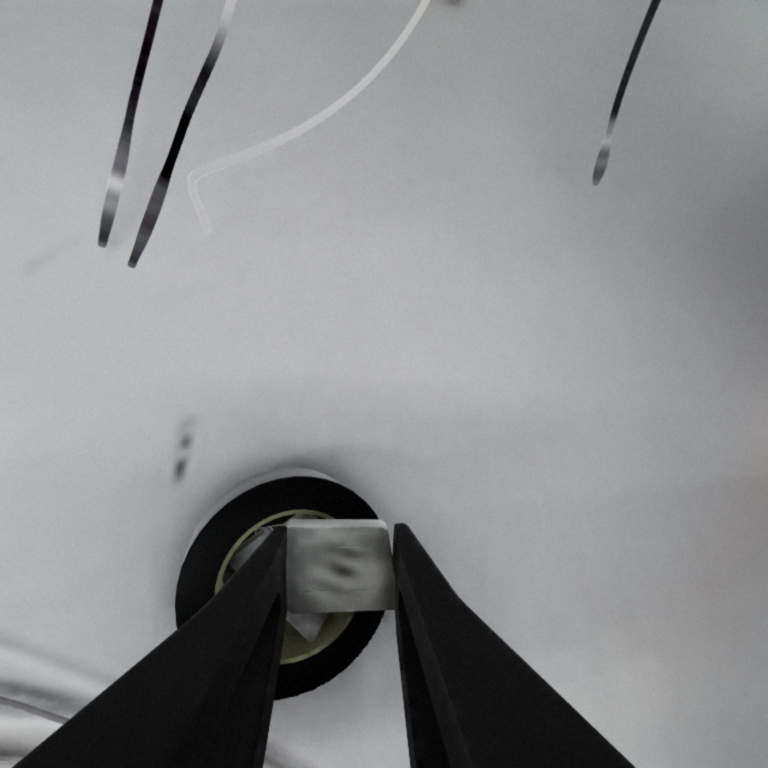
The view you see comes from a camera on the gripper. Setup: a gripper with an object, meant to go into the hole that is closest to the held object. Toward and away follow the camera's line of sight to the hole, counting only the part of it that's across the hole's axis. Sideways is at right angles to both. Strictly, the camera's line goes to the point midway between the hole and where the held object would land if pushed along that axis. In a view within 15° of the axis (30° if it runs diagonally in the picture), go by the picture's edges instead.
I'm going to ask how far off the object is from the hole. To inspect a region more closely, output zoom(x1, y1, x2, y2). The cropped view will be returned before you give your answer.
zoom(100, 410, 430, 740)
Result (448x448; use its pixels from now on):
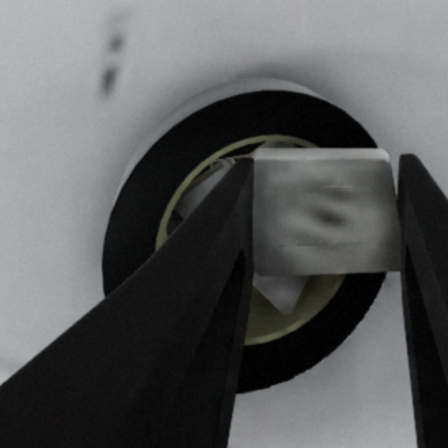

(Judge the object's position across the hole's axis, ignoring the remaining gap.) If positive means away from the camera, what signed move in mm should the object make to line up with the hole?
+1.1 mm

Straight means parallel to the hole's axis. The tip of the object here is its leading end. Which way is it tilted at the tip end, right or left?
right

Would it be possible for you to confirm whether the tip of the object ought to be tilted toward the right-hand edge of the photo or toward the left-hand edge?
It ought to be tilted toward the left-hand edge.

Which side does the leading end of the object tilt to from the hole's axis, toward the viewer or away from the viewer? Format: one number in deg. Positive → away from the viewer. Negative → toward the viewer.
9

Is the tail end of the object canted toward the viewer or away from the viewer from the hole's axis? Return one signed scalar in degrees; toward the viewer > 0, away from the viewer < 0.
9
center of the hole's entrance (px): [264, 237]
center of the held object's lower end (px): [329, 199]
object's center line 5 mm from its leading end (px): [328, 208]
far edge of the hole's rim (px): [308, 315]
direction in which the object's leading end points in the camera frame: [-0.07, 0.10, 0.99]
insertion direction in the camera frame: [-0.36, 0.08, 0.93]
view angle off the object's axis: 18°
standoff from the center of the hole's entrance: 5.7 mm
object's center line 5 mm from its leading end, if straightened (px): [336, 208]
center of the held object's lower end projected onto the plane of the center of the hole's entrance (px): [322, 190]
